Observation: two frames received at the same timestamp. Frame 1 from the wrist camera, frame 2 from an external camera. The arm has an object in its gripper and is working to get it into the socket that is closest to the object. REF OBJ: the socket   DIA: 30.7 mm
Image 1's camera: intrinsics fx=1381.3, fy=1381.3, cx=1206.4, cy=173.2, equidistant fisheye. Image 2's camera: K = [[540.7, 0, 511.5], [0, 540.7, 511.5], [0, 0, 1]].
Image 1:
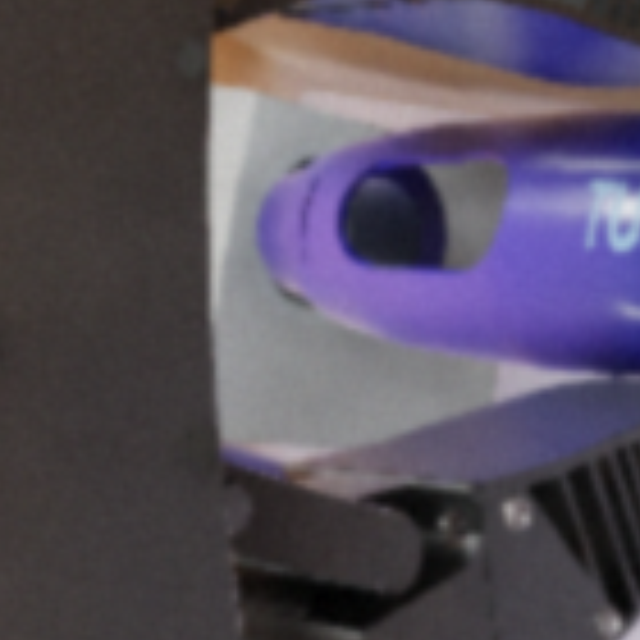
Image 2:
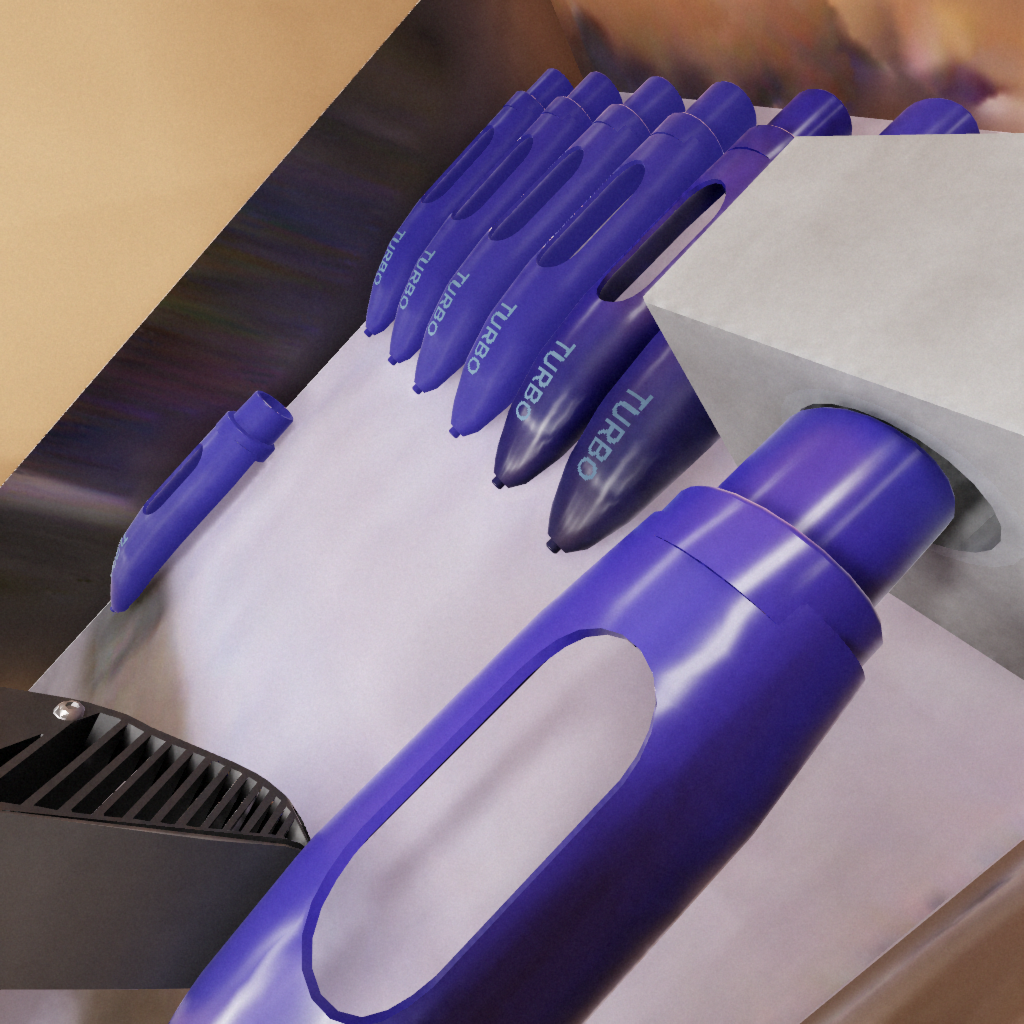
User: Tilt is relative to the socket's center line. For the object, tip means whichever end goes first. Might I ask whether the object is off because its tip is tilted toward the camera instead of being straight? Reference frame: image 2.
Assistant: No
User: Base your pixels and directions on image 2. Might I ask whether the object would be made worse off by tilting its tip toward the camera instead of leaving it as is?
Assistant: No
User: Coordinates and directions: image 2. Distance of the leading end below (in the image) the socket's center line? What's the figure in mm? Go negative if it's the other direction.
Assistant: -3
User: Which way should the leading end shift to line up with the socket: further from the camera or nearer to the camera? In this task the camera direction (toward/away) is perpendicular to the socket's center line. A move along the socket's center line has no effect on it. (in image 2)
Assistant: further
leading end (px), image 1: x=307, y=232
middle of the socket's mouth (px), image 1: x=324, y=232
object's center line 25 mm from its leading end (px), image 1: x=367, y=234
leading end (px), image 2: x=865, y=466
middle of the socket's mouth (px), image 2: x=885, y=477
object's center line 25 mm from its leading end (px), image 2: x=745, y=594
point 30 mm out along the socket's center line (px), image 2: x=736, y=620
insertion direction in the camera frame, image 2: [0.69, -0.72, -0.08]
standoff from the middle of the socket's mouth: 2 mm
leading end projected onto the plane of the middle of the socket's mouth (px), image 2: x=876, y=455
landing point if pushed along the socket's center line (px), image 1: x=302, y=230
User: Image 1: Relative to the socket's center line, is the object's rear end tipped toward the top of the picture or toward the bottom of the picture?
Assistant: up
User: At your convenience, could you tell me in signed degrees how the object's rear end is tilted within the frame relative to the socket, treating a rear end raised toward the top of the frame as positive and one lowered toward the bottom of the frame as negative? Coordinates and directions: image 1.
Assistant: +5.4°
